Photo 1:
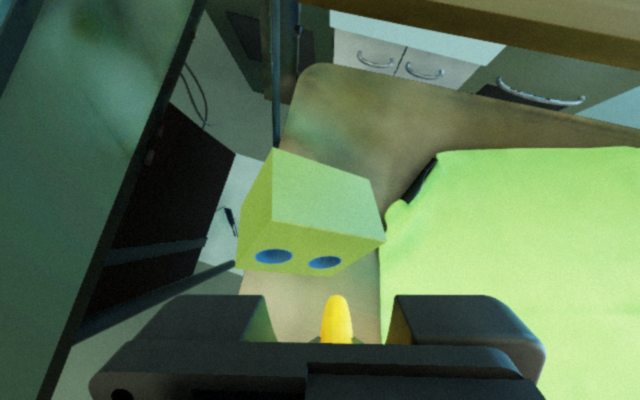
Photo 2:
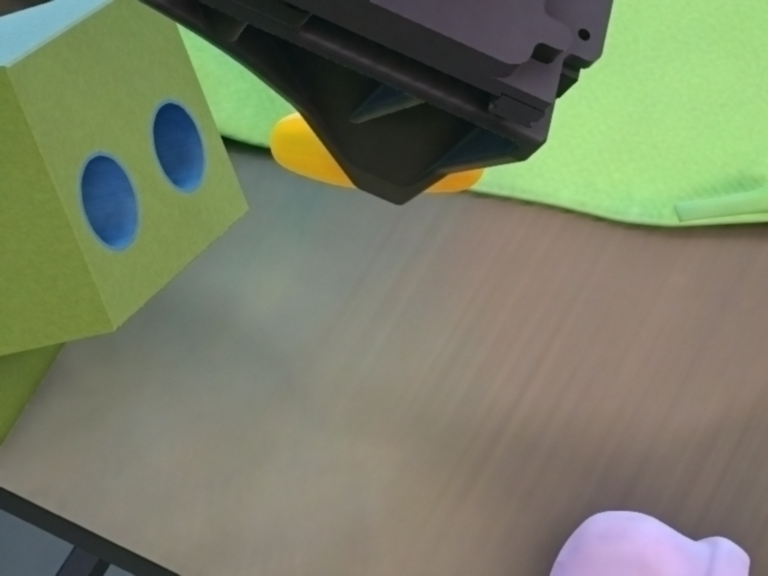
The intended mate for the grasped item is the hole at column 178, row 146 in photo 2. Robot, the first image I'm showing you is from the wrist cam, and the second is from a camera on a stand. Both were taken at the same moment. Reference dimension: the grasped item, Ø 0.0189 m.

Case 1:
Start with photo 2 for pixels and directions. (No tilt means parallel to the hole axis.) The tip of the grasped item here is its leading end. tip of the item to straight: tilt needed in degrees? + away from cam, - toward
+4°
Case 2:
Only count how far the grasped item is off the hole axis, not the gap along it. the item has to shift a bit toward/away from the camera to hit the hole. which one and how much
toward, 11.6 mm
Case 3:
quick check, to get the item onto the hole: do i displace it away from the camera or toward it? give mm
toward the camera, 11.6 mm
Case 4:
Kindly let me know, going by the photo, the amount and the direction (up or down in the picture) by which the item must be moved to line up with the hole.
Up, 4.1 mm
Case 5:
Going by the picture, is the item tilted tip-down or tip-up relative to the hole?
tip-up
